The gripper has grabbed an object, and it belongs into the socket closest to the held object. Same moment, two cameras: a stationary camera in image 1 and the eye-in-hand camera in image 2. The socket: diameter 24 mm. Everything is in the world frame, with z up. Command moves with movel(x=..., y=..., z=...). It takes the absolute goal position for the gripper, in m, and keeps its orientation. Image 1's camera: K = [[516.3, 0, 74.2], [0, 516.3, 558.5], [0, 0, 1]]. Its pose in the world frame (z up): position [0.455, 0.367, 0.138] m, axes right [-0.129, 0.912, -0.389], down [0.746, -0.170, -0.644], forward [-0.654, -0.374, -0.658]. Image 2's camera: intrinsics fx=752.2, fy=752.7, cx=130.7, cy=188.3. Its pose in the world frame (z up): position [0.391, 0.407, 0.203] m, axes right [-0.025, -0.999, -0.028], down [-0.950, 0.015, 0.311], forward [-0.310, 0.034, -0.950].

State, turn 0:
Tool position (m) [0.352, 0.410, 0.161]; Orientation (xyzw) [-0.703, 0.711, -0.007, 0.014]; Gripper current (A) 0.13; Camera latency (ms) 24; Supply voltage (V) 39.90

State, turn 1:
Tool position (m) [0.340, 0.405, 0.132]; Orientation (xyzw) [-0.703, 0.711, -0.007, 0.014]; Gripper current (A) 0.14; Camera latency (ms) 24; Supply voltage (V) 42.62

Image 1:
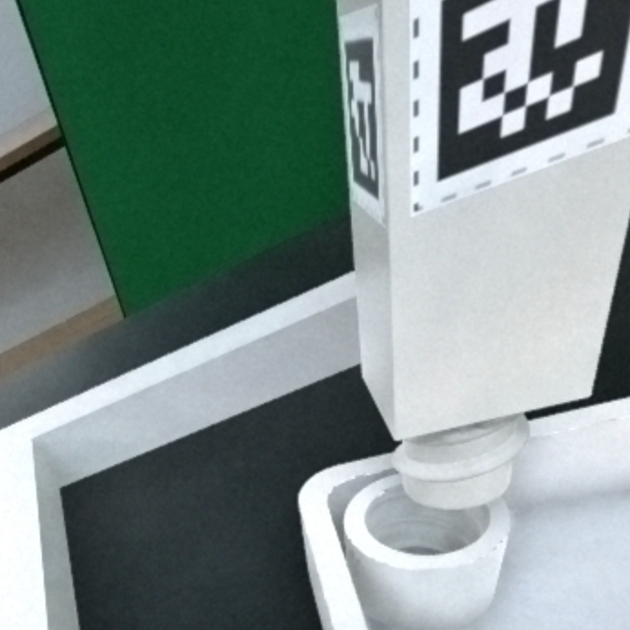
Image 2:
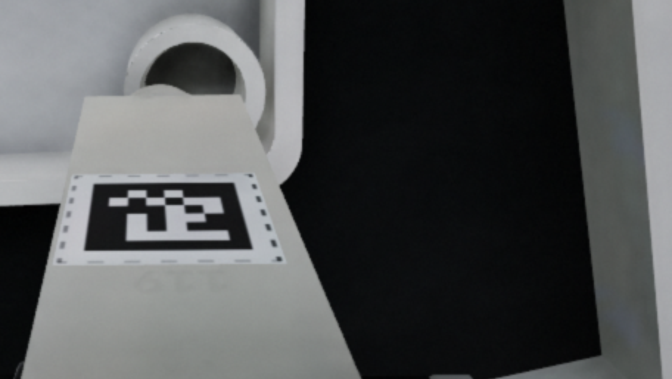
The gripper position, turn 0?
[0.352, 0.410, 0.161]
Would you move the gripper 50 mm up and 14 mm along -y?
movel(x=0.340, y=0.391, z=0.182)
